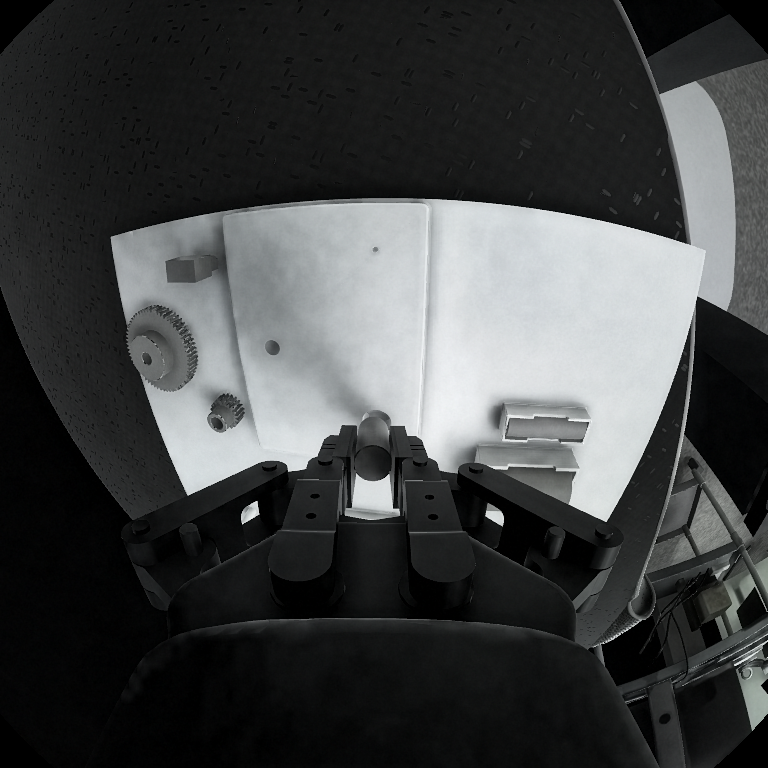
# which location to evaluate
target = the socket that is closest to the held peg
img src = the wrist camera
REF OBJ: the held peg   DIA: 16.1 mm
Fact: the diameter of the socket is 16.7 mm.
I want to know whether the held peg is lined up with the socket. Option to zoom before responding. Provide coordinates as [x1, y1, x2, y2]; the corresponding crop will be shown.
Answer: [290, 330, 480, 520]
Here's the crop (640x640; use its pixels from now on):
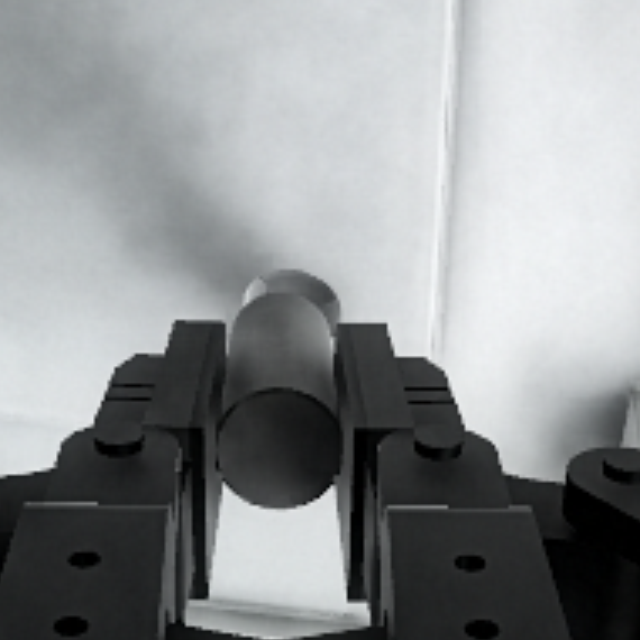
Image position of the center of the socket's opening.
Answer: [291, 311]
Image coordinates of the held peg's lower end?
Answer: [280, 339]
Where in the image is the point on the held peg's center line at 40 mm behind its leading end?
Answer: [279, 425]
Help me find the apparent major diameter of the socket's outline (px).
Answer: 99 px
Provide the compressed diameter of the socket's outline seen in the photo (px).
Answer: 79 px
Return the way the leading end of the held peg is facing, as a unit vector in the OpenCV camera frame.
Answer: [-0.03, -0.15, 0.99]
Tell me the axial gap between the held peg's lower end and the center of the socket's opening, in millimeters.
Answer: 12 mm
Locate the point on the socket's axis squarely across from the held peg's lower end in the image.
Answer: [280, 353]
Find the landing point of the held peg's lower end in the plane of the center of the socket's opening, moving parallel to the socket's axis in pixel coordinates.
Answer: [292, 298]
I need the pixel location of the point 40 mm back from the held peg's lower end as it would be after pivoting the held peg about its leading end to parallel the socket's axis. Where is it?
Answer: [230, 512]
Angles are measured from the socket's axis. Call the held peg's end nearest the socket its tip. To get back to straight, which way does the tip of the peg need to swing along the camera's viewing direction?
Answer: Toward the camera
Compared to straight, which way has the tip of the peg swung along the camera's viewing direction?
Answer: Away from the camera
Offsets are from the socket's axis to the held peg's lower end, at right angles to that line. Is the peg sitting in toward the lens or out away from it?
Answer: in
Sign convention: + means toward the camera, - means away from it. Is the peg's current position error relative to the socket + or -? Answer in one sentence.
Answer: The error is +.
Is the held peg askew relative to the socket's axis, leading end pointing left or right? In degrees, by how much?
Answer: left, 4°
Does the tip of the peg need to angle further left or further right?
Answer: Further right
